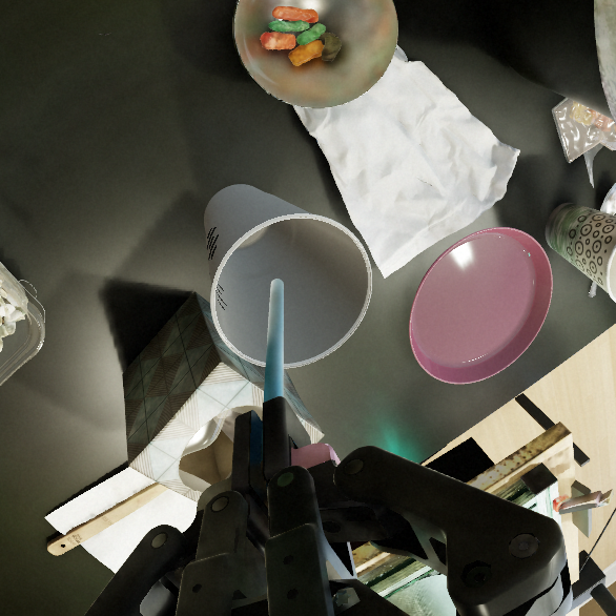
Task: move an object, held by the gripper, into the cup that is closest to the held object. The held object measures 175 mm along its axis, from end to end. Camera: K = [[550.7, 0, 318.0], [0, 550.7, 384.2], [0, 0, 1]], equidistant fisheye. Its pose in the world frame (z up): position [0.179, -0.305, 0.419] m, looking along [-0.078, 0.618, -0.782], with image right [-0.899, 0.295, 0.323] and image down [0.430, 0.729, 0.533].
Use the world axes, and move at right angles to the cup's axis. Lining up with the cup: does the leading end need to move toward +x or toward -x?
-x
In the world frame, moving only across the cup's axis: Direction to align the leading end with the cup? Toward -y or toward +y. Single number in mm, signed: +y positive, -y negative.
14
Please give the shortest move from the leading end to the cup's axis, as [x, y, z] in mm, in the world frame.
[-7.2, 13.7, 0.0]
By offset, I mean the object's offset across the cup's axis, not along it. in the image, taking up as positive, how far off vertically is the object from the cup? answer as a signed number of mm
+11 mm
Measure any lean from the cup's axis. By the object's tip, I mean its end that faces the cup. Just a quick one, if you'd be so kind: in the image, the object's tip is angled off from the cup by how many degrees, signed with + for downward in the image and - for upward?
+4.3°
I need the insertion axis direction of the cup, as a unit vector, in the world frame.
[0.00, 0.00, -1.00]
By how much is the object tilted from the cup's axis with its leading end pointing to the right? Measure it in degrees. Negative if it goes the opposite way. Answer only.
15.6
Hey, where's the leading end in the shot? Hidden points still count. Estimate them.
(277, 284)
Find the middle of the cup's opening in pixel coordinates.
(295, 296)
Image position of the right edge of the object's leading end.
(283, 283)
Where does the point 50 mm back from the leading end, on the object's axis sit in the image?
(276, 319)
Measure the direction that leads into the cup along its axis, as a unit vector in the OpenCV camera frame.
[-0.32, -0.53, 0.78]
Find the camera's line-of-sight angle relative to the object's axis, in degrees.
19.4°
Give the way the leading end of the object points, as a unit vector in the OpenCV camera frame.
[-0.06, -0.50, 0.87]
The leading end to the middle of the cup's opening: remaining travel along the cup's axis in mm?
3 mm
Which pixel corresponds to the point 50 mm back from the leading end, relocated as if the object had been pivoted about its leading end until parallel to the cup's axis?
(304, 323)
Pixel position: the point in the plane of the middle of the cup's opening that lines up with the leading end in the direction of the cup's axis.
(275, 281)
